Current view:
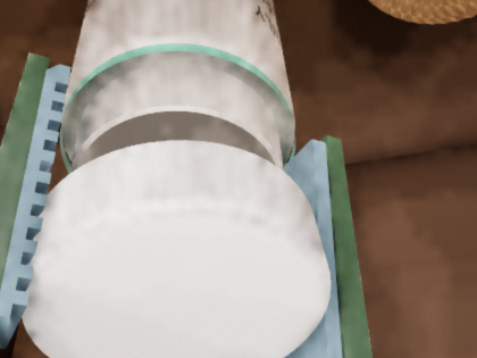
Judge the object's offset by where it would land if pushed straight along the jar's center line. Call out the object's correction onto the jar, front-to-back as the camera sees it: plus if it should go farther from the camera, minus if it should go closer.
+1.9 mm
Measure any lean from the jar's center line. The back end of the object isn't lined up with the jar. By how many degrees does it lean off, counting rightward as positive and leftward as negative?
+4°
